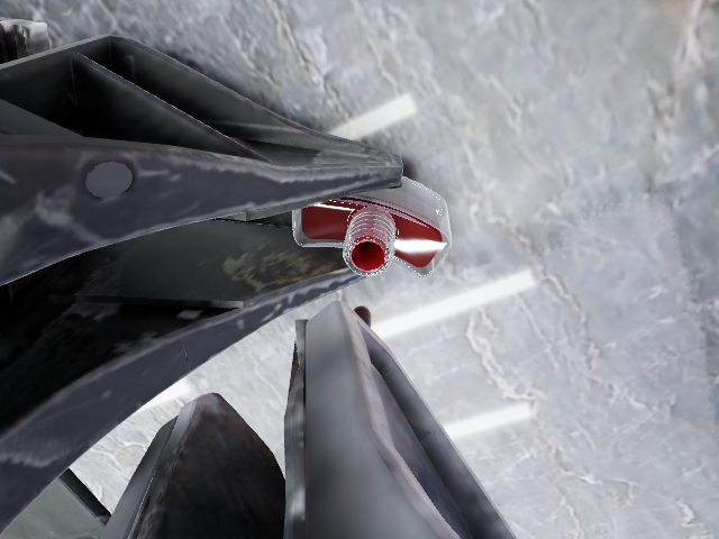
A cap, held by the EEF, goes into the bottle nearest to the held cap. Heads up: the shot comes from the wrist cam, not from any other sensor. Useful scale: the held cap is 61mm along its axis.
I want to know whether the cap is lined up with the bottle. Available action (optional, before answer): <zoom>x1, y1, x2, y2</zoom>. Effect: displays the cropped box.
<zoom>330, 210, 450, 330</zoom>
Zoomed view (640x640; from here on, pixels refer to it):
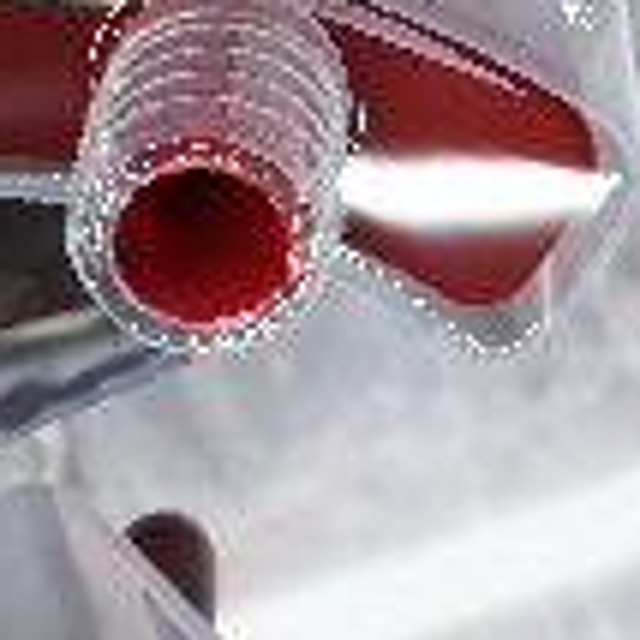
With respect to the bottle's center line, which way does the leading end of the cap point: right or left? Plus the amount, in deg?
Can't tell exactly from this view: somewhere between 22° left and 12° right. A closer look or another angle would help.
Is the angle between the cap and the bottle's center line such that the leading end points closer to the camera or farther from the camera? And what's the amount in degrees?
Hard to tell from this view: probably between 23° closer and 11° farther. A closer look or another angle would help.
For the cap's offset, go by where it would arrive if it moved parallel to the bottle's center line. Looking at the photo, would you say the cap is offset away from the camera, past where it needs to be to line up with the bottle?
Yes
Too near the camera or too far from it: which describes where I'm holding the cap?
Too far from it.
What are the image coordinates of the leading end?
[164, 545]
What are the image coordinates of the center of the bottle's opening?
[200, 247]
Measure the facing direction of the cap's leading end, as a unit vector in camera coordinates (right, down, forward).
[-0.02, -0.46, 0.89]
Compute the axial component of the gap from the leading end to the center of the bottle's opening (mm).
20.5 mm
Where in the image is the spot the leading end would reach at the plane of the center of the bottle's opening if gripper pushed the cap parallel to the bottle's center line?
[198, 288]
